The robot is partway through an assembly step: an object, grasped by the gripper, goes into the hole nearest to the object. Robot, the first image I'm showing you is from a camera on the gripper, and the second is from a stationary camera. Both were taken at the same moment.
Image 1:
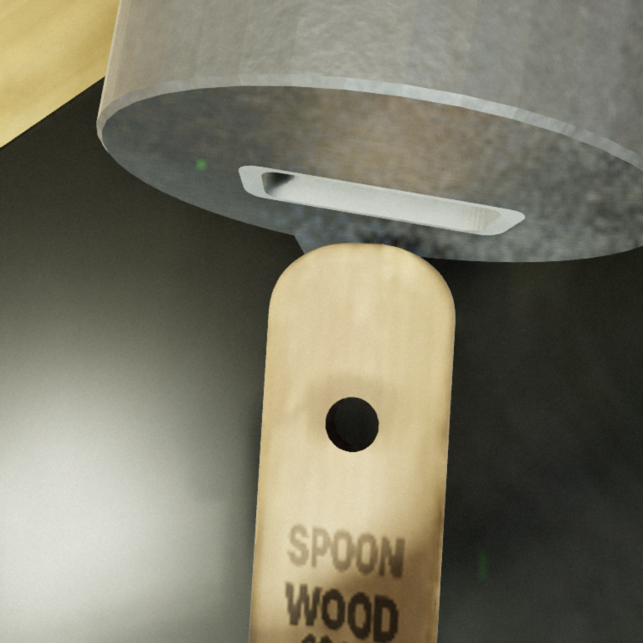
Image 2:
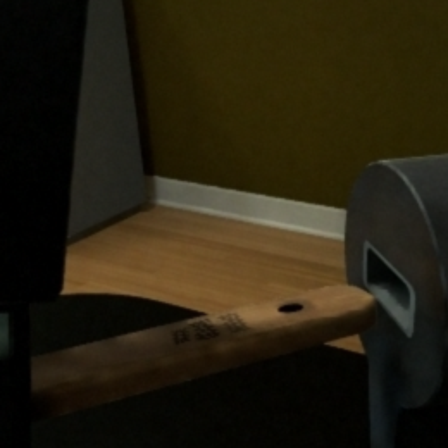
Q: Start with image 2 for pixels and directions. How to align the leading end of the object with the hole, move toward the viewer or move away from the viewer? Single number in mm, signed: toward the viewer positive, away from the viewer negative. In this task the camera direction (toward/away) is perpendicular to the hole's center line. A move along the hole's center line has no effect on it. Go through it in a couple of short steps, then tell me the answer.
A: Image 2: leading end at (369, 302), hole at (386, 286)
Image 1: leading end at (365, 246), hole at (377, 203)
Let g be the gap along the axis, d the offset away from image 2's camera, and s the offset downward in image 2
s ≈ 3.3 mm
In image 2 it looks 4.9 mm out along the axis: 0.93 g + 0.37 d = 4.9
In image 1 it looks -0.6 mm across the axis (right is positive): -0.9 d + 0.44 s = -0.6
Solving: g = 4.4 mm, d = 2.3 mm
Answer: 2.3
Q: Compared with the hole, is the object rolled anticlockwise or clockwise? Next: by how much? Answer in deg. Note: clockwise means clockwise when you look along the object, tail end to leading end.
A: anticlockwise, 12°
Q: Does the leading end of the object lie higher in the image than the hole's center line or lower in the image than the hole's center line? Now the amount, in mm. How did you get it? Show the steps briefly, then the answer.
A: Leading end at (369, 302), hole at (386, 286)
Gap along the axis ≈ 4.3 mm
Pushed straight in, it lands at (385, 299)
Its miss has a component of 13.1 px toward the bottom of the picture
Scale that way ≈ 3.98 px/mm
Offset = 13.1 / 3.98 = 3.3 mm
Answer: lower, 3.3 mm
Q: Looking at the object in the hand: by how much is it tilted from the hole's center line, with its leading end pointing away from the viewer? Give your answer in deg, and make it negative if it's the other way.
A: 5
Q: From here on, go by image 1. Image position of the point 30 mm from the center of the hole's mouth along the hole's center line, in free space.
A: (335, 465)
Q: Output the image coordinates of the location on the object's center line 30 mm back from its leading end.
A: (350, 499)
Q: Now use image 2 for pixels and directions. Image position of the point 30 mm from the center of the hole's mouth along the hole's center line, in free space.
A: (269, 305)
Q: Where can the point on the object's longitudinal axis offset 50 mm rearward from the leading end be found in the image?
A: (170, 349)
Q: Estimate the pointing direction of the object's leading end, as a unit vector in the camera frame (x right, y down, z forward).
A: [0.90, -0.18, 0.39]
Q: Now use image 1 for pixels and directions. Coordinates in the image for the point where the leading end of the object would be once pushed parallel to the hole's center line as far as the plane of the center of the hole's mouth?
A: (371, 210)
